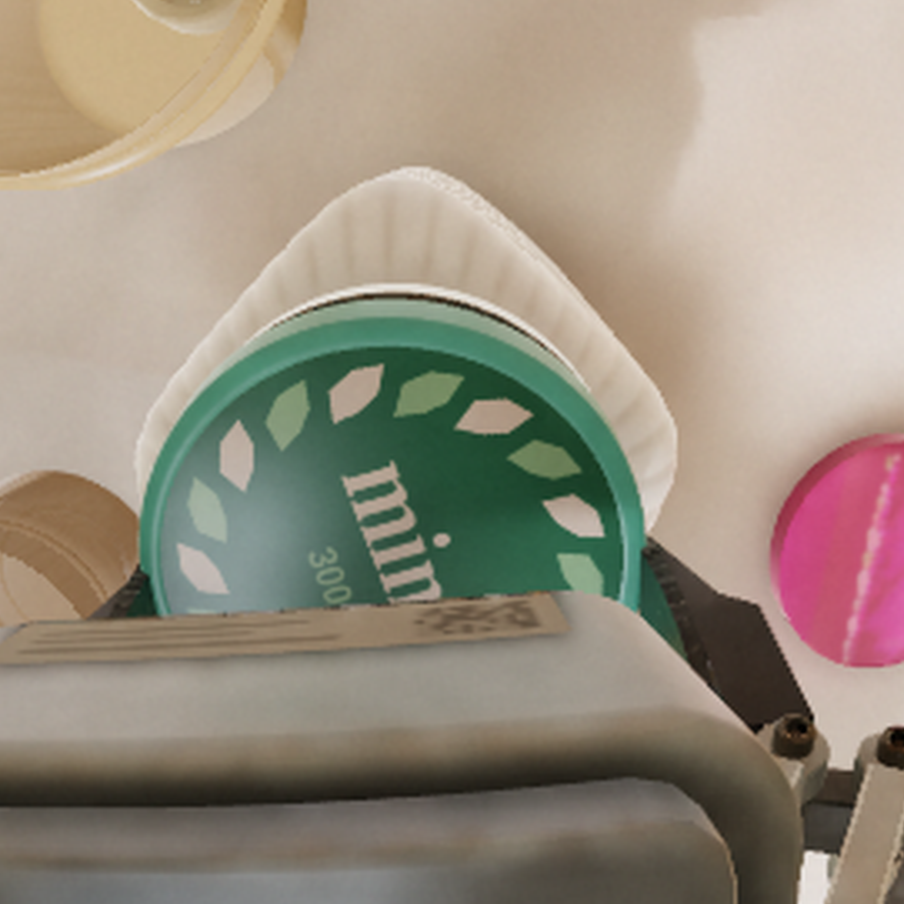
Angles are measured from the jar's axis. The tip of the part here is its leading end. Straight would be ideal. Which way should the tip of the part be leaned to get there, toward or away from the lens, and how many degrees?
Away from the lens, 5°

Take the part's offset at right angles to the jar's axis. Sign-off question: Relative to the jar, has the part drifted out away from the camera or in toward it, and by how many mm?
Out away from the camera, 1 mm

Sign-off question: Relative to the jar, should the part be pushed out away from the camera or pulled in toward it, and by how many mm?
In toward the camera, 1 mm
